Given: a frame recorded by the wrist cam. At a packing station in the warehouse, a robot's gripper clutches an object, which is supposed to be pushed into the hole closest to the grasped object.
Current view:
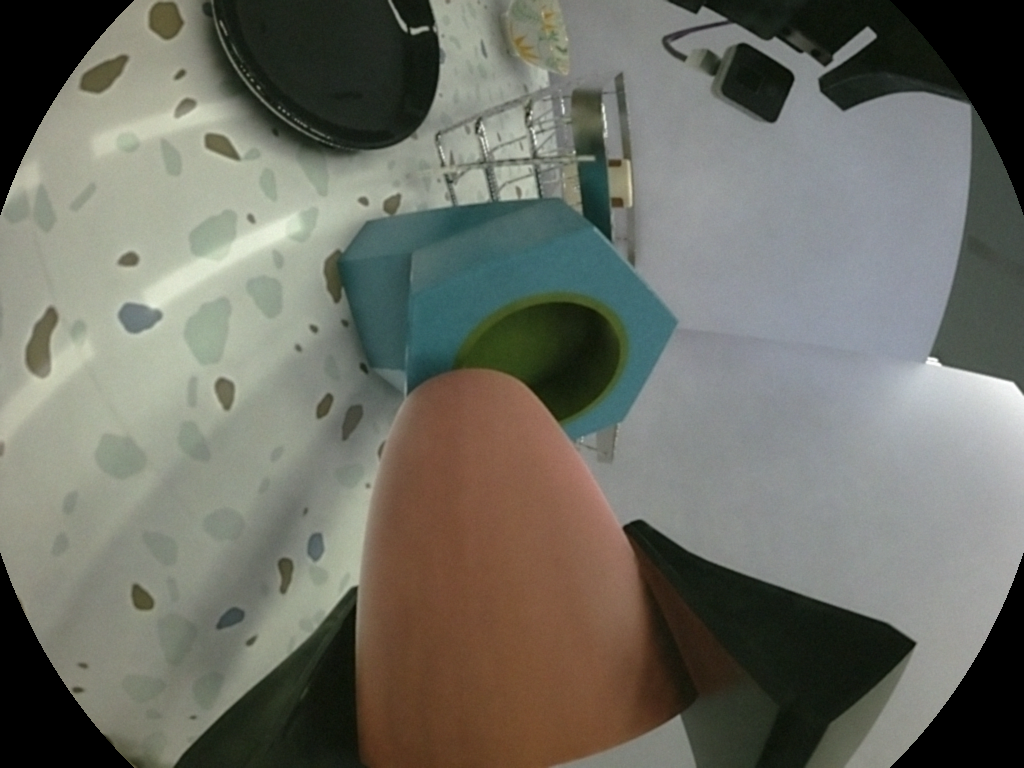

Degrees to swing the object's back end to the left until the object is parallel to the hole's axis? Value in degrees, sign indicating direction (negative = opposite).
0

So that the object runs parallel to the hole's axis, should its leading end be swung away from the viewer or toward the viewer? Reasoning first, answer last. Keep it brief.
Leading end at (467, 421)
50 mm back along its center line: (489, 547)
If it were straight, that would be at (492, 549)
The difference has a component of 2.4 px toward the viewer
At about 1.34 px/mm, that's 2.4 / 1.34 = 1.8 mm
Its back end leans asin(1.8 / 50) = 2° that way, so its leading end points away from the viewer
Final answer: Toward

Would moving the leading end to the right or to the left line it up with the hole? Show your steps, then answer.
Leading end at (467, 421), hole at (544, 373)
Gap along the axis ≈ 13.6 mm
Pushed straight in, it lands at (463, 395)
Its miss has a component of 84.1 px to the left
Scale that way ≈ 2.56 px/mm
Offset = 84.1 / 2.56 = 32.9 mm
Final answer: Right
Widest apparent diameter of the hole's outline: 165 px
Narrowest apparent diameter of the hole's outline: 118 px
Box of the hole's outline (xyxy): [461, 302, 620, 428]
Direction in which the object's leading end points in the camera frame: [-0.20, -0.65, 0.73]
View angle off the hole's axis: 45 degrees
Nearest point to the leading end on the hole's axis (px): (554, 397)
